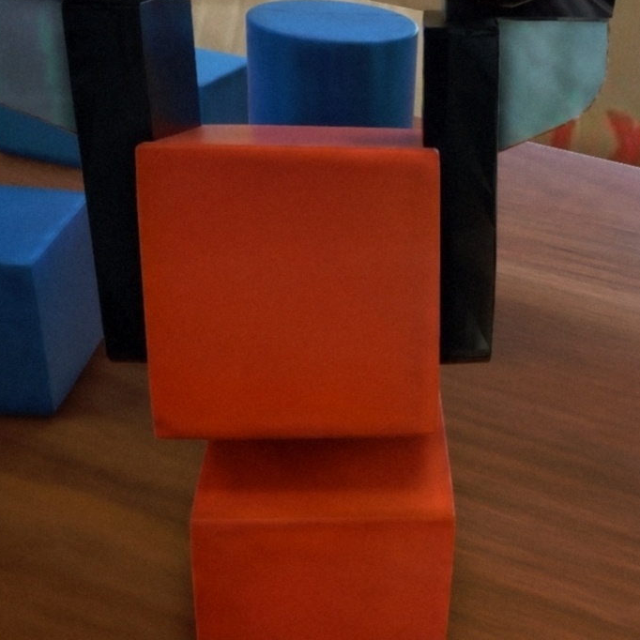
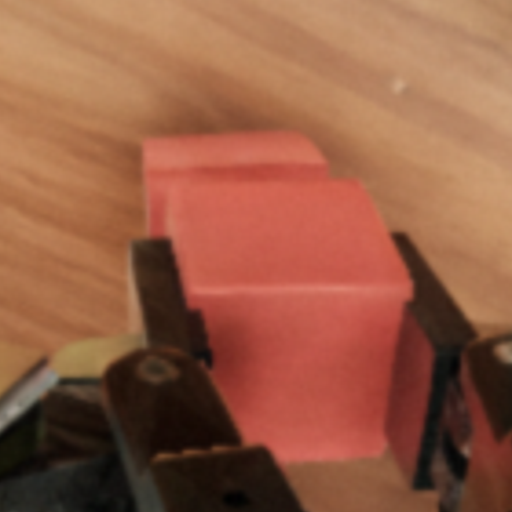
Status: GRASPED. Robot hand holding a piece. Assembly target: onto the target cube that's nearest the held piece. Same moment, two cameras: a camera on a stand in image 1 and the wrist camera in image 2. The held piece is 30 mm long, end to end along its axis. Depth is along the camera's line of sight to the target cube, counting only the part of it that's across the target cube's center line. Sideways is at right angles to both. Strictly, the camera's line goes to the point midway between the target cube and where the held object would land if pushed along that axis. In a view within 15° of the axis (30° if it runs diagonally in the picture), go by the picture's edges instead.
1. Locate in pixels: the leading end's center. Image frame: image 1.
[314, 394]
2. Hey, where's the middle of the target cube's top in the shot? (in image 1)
[330, 437]
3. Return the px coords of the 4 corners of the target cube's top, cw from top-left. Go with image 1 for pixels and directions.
[221, 368], [439, 371], [458, 517], [186, 523]
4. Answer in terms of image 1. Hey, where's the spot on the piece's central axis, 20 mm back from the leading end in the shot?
[309, 226]
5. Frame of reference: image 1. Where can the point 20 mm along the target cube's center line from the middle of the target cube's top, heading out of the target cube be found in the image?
[332, 294]
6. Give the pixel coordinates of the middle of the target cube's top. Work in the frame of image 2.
[241, 256]
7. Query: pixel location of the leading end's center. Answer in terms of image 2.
[258, 262]
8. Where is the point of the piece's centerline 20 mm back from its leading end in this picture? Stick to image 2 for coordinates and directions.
[281, 335]
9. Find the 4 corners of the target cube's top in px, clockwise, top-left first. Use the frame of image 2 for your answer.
[145, 169], [329, 158], [332, 337], [155, 349]
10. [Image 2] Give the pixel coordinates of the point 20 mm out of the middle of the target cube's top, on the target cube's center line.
[256, 292]
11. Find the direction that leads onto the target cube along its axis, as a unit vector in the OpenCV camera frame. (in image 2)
[0.07, -0.18, 0.98]
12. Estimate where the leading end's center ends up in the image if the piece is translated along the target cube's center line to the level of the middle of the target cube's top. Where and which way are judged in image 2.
[253, 250]
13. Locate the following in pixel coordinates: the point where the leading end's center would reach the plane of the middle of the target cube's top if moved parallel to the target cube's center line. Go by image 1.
[313, 440]
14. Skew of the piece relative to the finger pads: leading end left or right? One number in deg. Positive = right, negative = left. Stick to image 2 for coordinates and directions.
0
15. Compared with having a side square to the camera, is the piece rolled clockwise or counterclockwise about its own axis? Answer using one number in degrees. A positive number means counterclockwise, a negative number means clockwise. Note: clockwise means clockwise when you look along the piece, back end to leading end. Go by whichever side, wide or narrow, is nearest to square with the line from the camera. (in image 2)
-19
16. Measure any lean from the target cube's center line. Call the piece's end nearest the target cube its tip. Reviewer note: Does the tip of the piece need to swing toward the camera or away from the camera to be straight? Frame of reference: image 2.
The tip needs to swing 15° away from the camera.
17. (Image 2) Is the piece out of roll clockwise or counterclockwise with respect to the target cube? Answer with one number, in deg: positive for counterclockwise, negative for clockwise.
-4
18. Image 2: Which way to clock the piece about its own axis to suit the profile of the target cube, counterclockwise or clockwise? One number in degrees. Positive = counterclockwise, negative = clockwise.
4
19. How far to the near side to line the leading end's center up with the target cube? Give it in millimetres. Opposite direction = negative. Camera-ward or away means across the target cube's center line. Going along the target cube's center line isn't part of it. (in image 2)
-0.1
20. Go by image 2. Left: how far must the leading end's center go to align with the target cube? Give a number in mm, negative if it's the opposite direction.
2.0
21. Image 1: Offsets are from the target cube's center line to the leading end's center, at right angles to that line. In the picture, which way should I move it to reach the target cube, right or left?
right
